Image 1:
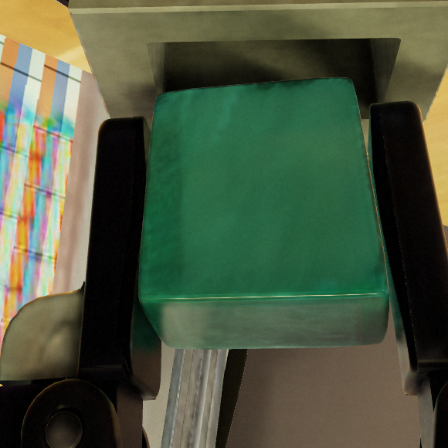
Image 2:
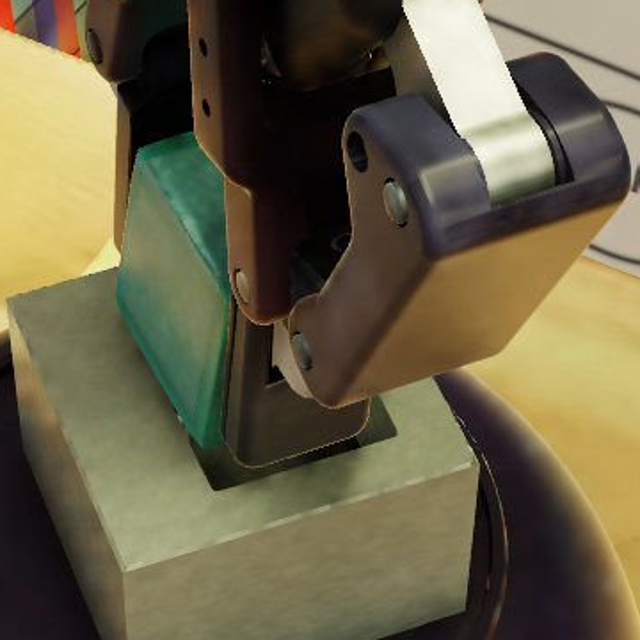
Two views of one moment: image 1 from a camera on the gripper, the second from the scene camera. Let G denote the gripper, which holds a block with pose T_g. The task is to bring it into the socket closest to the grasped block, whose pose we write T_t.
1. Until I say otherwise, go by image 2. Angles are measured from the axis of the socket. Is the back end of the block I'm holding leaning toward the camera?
No.

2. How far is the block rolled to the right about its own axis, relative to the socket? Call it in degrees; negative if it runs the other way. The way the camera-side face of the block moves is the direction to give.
+6

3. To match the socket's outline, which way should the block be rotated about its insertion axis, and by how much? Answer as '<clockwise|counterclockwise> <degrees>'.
clockwise 6

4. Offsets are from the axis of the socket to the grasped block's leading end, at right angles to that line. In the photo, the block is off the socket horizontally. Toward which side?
The left side

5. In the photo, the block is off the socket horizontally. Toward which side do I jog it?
The right side

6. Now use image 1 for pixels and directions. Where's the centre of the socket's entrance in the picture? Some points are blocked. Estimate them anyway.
(271, 83)

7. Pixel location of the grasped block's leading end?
(260, 118)

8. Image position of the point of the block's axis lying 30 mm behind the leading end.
(267, 300)

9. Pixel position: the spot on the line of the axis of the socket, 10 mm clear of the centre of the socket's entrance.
(273, 140)

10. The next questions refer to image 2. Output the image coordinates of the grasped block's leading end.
(226, 356)

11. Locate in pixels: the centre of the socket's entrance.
(261, 372)

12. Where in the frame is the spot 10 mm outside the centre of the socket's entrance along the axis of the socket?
(261, 330)

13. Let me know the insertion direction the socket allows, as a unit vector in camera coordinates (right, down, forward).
[0.03, 0.62, 0.79]

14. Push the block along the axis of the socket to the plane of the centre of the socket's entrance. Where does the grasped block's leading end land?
(227, 372)

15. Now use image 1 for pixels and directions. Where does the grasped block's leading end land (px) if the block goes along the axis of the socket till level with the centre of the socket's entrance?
(260, 96)
